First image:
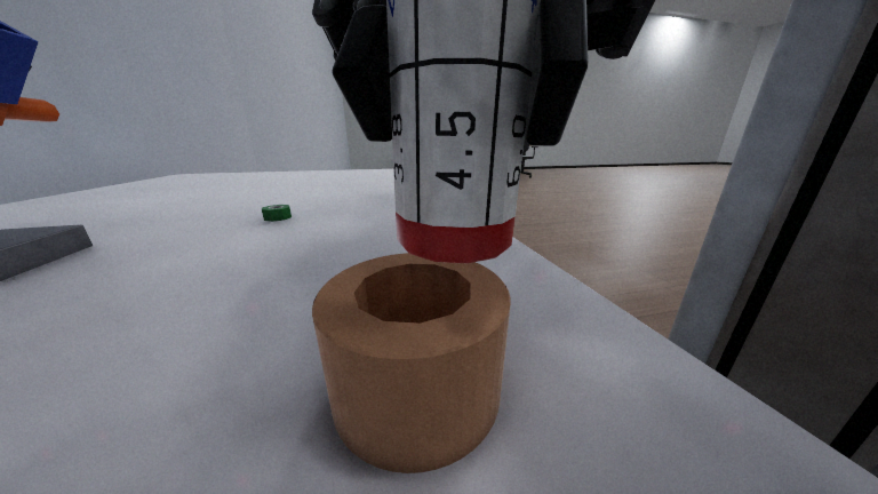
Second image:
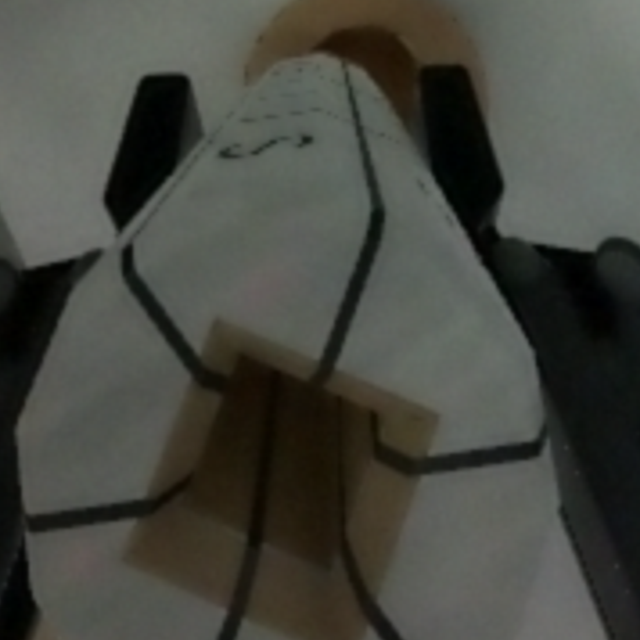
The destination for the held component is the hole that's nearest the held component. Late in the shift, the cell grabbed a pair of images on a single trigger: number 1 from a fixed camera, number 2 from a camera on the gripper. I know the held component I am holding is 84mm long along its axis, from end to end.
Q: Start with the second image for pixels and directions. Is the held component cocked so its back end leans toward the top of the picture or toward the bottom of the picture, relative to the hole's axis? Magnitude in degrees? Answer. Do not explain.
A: 0 degrees

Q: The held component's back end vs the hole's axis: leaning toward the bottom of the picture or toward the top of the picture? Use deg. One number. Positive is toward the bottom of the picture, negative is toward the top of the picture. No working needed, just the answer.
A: 0

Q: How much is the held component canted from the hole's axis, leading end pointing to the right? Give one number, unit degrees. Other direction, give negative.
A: 1

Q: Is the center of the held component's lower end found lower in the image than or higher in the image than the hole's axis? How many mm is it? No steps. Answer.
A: 2 mm lower

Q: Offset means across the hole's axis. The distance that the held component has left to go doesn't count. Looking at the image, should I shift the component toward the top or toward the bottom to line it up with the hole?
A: Shift it toward the top of the image.
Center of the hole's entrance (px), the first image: [414, 287]
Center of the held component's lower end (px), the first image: [453, 242]
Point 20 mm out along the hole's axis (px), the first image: [411, 222]
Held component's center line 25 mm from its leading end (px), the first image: [457, 145]
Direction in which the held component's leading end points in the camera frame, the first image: [-0.02, 0.93, 0.36]
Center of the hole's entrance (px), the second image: [365, 101]
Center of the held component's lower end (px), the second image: [314, 127]
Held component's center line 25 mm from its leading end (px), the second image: [311, 164]
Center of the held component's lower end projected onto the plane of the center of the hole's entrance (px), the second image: [314, 112]
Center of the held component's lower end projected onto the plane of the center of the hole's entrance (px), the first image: [452, 288]
